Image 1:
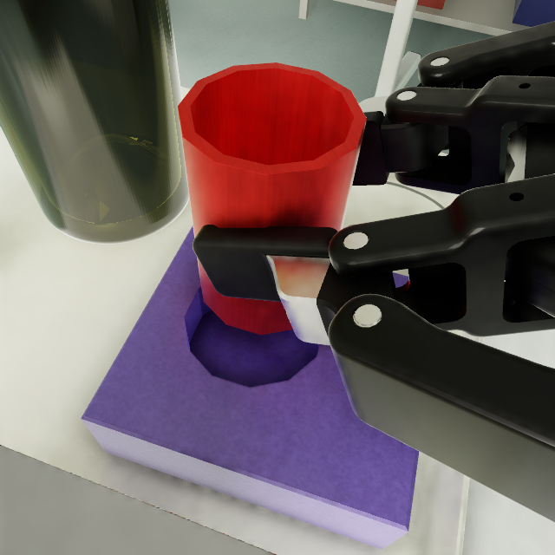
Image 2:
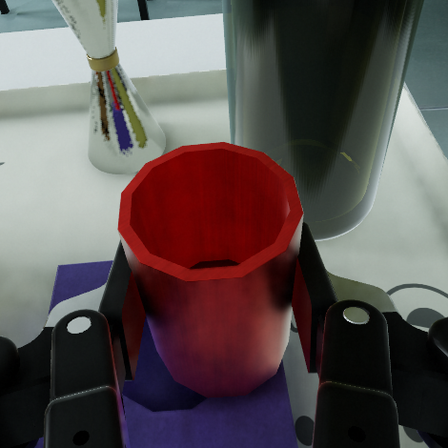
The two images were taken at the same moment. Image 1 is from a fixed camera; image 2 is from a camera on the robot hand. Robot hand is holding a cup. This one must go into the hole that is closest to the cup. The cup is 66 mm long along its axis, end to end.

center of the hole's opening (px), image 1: (254, 321)
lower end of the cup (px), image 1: (265, 278)
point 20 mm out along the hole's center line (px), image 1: (255, 285)
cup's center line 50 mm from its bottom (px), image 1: (270, 164)
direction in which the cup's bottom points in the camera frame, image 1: [-0.05, 0.61, 0.79]
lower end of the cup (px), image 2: (220, 330)
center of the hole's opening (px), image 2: (171, 340)
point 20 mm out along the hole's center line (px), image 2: (163, 312)
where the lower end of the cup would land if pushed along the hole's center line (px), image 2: (221, 330)
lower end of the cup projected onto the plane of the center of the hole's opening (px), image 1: (265, 279)

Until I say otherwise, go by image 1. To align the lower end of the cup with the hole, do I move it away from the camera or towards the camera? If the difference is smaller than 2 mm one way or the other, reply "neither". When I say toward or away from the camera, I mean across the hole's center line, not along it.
towards

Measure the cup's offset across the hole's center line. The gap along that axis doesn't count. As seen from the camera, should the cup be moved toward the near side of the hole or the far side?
near

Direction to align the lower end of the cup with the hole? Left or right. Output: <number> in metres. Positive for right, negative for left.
-0.003

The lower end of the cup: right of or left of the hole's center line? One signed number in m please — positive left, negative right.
-0.003

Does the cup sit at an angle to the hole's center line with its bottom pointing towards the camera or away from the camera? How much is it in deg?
towards, 1 degree
